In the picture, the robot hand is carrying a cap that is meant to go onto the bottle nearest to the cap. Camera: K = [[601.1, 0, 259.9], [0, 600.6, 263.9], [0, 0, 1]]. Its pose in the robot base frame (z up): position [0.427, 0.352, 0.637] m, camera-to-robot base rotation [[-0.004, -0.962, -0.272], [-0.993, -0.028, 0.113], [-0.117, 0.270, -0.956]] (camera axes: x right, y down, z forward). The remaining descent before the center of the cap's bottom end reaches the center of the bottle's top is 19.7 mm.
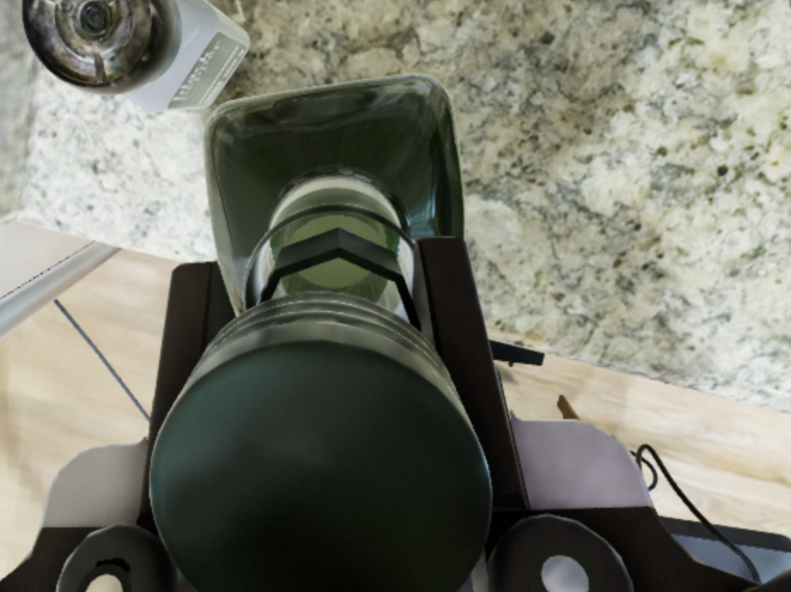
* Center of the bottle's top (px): (334, 332)
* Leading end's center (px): (319, 416)
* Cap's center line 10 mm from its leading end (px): (316, 463)
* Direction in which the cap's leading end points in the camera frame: [0.12, -0.23, 0.97]
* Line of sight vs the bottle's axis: 22°
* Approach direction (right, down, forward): [0.12, -0.27, 0.96]
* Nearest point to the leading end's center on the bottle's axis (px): (334, 397)
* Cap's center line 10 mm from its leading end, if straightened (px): (317, 467)
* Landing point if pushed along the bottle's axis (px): (322, 348)

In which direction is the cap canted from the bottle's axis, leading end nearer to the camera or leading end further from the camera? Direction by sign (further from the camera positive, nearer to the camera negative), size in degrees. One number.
+3

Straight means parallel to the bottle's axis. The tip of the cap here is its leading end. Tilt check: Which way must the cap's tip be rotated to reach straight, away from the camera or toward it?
The tip must be rotated 3° toward the camera.

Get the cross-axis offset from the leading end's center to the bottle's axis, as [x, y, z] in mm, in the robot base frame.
[2.6, -1.7, 0.0]

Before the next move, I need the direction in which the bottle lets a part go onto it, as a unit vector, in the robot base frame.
[0.00, 0.00, -1.00]

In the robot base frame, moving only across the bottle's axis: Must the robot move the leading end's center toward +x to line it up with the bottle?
Yes

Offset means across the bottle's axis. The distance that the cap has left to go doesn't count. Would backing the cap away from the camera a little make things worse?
Yes

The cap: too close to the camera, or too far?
Too far

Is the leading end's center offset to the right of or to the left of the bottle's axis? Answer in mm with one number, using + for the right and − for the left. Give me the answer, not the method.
-2

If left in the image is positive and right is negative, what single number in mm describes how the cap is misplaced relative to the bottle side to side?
+2 mm

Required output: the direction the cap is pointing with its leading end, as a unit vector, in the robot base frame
[-0.04, -0.01, -1.00]
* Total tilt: 3°
